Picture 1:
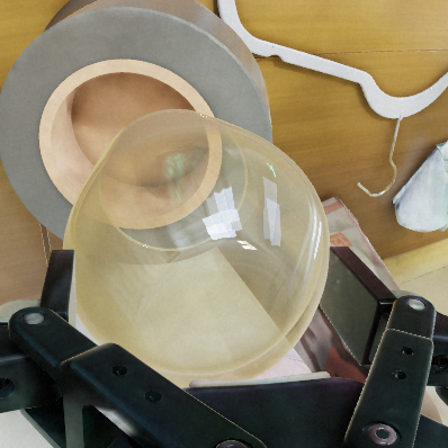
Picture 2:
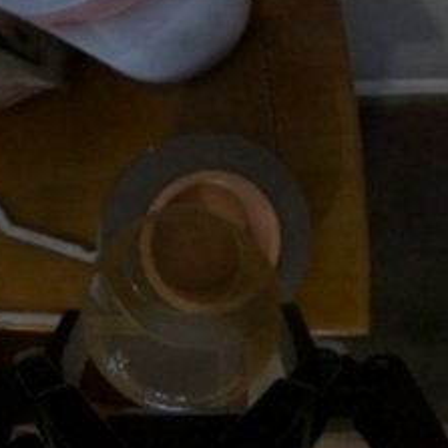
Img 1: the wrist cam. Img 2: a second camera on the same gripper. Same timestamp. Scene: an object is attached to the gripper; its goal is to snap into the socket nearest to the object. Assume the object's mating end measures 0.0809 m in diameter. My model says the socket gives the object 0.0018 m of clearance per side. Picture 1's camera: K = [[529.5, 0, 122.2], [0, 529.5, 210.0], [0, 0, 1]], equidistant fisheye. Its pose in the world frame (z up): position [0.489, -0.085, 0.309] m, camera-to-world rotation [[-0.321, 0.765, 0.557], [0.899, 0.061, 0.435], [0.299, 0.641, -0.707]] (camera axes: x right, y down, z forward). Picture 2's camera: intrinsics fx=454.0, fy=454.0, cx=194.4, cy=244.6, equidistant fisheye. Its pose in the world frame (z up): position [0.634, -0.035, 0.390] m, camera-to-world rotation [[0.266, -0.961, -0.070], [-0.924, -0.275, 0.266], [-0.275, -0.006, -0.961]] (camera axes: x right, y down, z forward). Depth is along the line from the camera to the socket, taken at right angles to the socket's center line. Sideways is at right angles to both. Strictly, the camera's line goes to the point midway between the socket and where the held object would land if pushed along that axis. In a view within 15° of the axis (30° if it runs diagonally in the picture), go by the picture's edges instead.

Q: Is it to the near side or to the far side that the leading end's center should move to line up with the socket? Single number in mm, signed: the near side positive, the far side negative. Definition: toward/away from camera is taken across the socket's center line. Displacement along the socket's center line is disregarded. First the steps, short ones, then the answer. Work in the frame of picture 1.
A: Picture 1: leading end at (173, 182), socket at (127, 150)
Picture 2: leading end at (183, 261), socket at (213, 244)
Let g be the gap along the axis, d the offset away from picture 1's camera, and s the offset to the right in picture 1
s ≈ 26.3 mm
In picture 1 it looks 4.3 mm out along the axis: 0.46 g + 0.88 d - 0.09 s = 4.3
In picture 2 it looks 16.3 mm across the axis (down is positive): -0.98 d + 0.22 s = 16.3
Solving: g = 35.0 mm, d = -10.7 mm
Answer: -10.7

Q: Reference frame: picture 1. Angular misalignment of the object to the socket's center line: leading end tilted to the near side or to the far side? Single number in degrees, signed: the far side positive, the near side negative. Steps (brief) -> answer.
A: Leading end at (173, 182)
50 mm back along its center line: (189, 230)
If it were straight, that would be at (156, 246)
The difference has a component of 23.3 px to the near side
At about 2.22 px/mm, that's 23.3 / 2.22 = 10.5 mm
Its back end leans asin(10.5 / 50) = 12° that way, so its leading end points to the far side
Answer: 12

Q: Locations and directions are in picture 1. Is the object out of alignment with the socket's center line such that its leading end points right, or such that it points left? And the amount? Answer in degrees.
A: 11° left
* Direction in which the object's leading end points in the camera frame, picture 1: [-0.03, -0.40, 0.92]
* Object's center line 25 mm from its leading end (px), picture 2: (182, 276)
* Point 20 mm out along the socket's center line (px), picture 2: (222, 248)
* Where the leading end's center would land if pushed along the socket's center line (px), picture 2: (171, 252)
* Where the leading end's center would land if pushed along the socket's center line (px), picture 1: (182, 150)
